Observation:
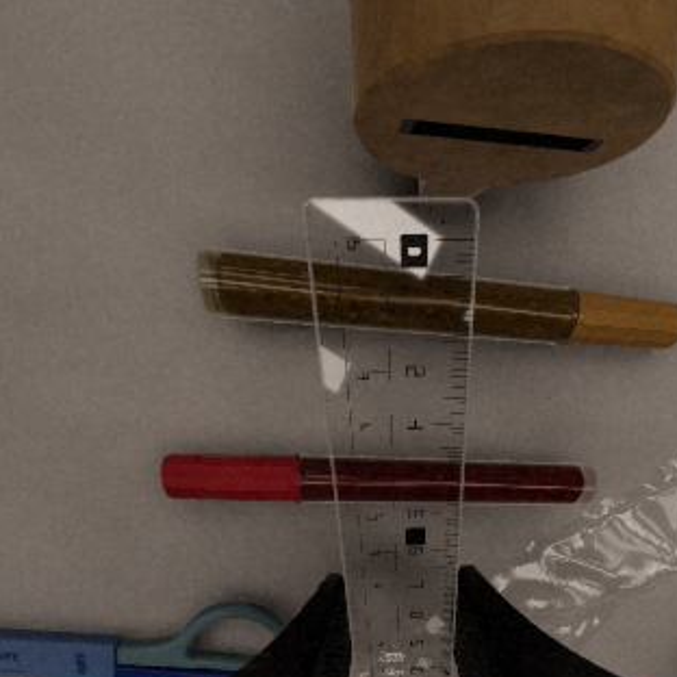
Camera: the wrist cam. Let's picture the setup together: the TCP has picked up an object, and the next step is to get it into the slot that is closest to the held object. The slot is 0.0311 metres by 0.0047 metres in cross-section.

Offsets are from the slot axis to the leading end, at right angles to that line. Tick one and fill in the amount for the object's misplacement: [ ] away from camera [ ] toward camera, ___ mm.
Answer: Toward camera, 11.0 mm
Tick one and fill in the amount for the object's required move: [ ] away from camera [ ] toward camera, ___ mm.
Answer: Away from camera, 11.0 mm
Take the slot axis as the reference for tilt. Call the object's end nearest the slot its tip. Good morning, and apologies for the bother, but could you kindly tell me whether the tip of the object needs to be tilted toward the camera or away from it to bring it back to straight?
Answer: Away
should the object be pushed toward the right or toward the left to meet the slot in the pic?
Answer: toward the right
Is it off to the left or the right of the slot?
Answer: left
